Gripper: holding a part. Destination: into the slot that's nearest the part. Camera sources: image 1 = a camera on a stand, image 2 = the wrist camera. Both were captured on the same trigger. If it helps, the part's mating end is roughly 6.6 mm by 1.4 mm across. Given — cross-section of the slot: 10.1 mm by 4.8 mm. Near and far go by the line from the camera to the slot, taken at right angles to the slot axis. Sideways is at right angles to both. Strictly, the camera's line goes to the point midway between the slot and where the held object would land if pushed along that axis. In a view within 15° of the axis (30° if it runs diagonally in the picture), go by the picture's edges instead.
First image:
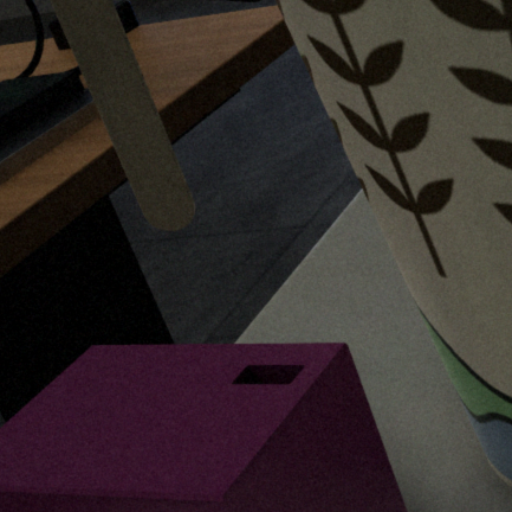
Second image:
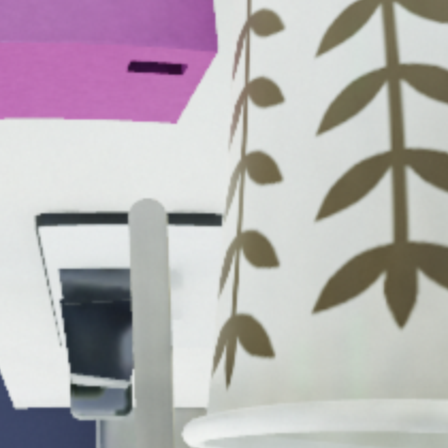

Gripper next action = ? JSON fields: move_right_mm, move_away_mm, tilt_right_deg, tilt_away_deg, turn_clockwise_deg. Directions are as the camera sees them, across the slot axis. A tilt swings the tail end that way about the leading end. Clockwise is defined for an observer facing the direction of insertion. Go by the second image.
{"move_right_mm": 3.2, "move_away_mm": -1.9, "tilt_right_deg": 0, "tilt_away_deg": 0, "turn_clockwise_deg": 26}
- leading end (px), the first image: (177, 228)
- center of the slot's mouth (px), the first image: (268, 374)
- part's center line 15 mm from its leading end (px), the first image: (133, 124)
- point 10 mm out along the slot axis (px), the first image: (244, 316)
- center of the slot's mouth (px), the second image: (157, 67)
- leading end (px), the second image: (146, 199)
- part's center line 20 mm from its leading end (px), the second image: (151, 307)
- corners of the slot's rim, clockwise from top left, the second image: (130, 60), (189, 64), (183, 75), (126, 71)
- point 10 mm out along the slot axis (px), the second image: (160, 116)
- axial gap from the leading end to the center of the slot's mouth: 25.5 mm
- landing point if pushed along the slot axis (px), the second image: (139, 72)
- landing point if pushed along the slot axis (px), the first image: (243, 384)
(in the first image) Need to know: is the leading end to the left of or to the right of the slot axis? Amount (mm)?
left, 3.7 mm
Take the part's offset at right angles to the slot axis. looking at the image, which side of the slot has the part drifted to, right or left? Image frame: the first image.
left
